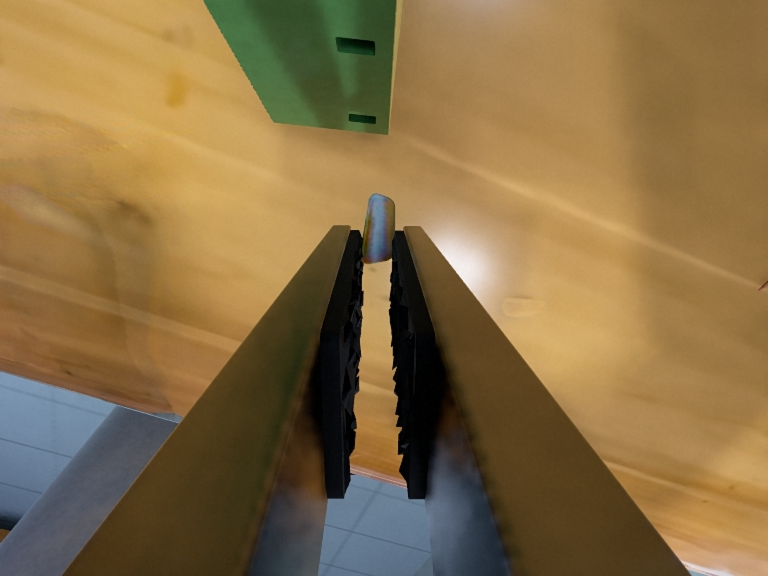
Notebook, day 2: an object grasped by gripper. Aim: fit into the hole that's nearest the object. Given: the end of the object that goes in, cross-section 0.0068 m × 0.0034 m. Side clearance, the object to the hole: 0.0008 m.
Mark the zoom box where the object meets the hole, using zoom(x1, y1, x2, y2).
zoom(260, 0, 610, 350)
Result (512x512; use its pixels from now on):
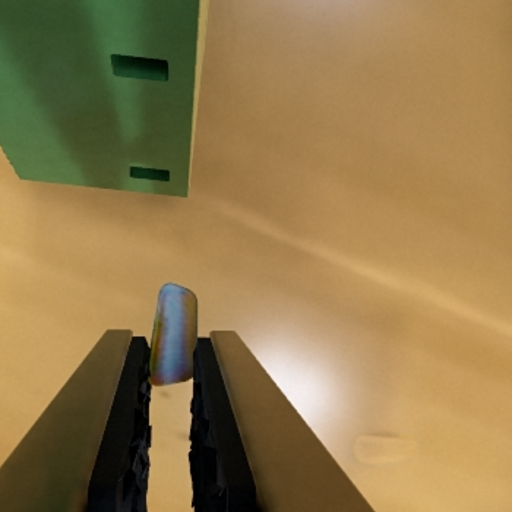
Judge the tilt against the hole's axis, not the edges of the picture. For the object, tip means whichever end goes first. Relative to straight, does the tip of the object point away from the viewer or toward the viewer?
toward
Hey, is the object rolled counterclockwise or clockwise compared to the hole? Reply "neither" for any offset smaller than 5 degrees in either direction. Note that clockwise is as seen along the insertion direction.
Clockwise
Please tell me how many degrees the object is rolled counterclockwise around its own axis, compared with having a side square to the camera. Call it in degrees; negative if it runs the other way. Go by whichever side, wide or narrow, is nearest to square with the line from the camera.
-7
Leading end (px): (178, 284)
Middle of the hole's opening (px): (140, 68)
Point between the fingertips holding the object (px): (170, 405)
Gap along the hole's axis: 31 mm
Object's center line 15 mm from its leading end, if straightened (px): (167, 385)
